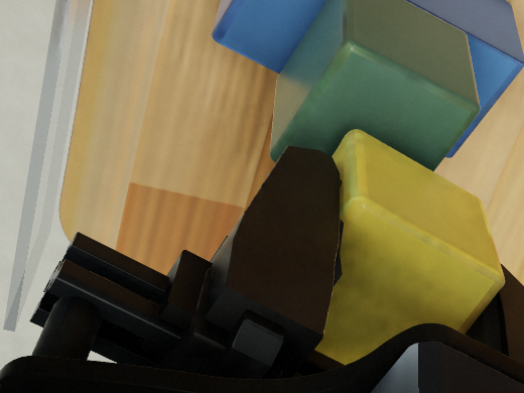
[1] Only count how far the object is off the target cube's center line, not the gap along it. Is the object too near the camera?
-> No

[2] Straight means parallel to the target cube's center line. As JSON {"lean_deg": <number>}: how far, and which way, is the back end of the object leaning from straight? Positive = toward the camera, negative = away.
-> {"lean_deg": 11}

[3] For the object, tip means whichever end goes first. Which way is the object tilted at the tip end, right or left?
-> Left

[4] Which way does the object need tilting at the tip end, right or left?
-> Right

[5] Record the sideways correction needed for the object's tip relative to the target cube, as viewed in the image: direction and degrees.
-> Right, 2°

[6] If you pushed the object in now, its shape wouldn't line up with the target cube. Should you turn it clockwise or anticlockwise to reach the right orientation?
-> Turn it anticlockwise.
